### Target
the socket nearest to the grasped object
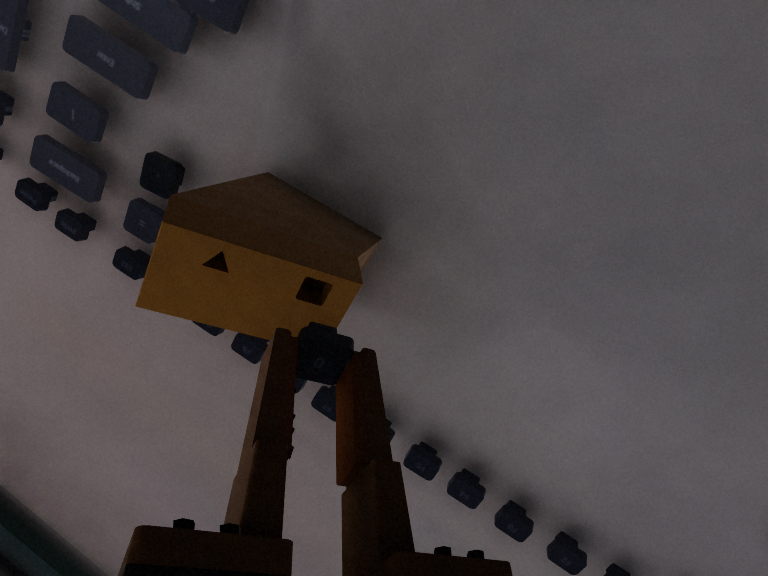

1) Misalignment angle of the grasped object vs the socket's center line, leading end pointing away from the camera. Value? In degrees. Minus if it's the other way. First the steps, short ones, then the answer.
Leading end at [318, 335]
10 mm back along its center line: [320, 358]
If it were straight, that would be at [320, 359]
The difference has a component of 1.1 px nearer to the camera
At about 2.54 px/mm, that's 1.1 / 2.54 = 0.4 mm
Its back end leans asin(0.4 / 10) = 2° that way, so its leading end points further from the camera
Answer: 2
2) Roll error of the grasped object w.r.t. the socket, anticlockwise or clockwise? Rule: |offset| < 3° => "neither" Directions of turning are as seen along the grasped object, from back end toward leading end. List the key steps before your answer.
Across its leading end, its midline runs from [304, 331] to [332, 338]
Matched to the socket, that would run from [305, 331] to [332, 339]
So it's rolled about 1° anticlockwise
Answer: neither
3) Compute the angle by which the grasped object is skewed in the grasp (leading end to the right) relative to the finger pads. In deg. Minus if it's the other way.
0
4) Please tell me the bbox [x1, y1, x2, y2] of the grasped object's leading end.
[299, 320, 337, 349]
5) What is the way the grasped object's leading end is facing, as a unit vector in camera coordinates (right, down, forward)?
[-0.14, -0.58, 0.80]
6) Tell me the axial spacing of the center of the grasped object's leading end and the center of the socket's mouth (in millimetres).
20.3
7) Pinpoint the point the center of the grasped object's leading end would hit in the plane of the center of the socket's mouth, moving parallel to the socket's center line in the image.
[315, 292]
